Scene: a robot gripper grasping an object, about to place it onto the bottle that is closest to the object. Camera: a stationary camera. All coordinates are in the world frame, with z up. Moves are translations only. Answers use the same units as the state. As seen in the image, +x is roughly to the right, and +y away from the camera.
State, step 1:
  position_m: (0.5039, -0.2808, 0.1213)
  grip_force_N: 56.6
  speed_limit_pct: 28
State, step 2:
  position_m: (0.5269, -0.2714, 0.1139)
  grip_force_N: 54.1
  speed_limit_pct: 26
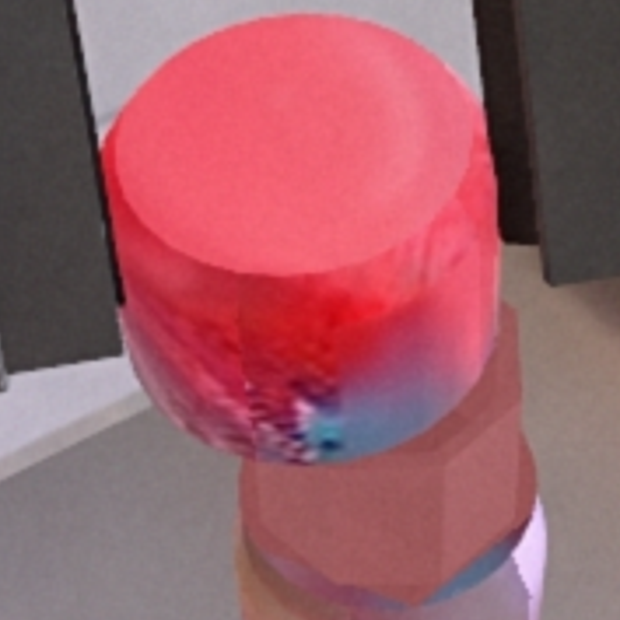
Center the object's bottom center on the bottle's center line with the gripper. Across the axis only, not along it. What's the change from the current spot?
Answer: (0.0057, 0.0022, 0.0000)
